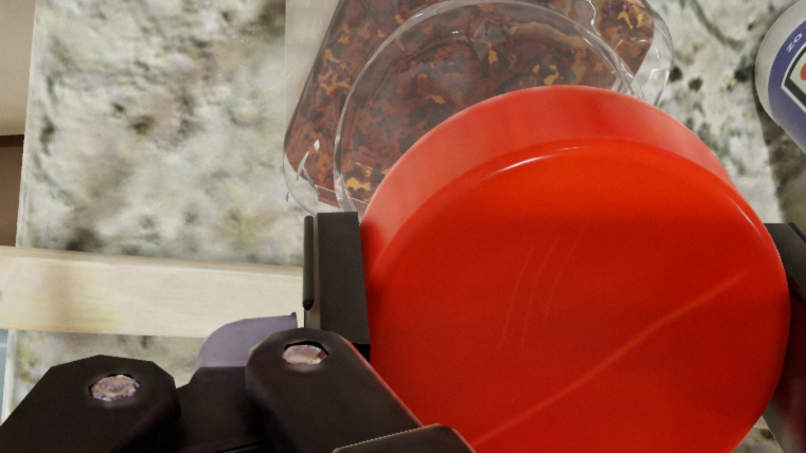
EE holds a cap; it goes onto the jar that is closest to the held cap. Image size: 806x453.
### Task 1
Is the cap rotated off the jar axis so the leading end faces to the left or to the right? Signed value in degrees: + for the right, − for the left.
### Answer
0
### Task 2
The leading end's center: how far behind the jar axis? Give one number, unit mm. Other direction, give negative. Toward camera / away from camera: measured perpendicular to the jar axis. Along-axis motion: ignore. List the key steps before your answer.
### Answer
Leading end at (547,273), jar at (508,206)
Gap along the axis ≈ 15.7 mm
Pushed straight on, it lands at (529,222)
Its miss has a component of 22.5 px away from the viewer
Scale that way ≈ 5.75 px/mm
Offset = 22.5 / 5.75 = 3.9 mm
=> +3.9
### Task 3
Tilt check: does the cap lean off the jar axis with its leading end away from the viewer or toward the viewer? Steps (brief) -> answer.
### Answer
If it were straight, the cap would be seen about 32° from end-on
It's seen about 28° from end-on
Its back end leans 32 - 28 = 4° toward the viewer, so its leading end points away from the viewer
=> away
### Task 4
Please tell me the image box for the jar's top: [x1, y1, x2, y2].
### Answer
[344, 48, 672, 345]
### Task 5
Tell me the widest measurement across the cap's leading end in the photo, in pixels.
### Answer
397 px
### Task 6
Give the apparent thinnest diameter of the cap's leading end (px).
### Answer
349 px
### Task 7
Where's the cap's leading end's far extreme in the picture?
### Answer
(600,429)
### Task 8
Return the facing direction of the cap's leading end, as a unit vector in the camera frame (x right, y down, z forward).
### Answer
[-0.05, -0.42, 0.91]
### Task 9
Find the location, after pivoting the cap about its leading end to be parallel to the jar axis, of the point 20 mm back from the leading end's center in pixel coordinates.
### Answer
(575,352)
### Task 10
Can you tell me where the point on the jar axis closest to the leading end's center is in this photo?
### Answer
(524,256)
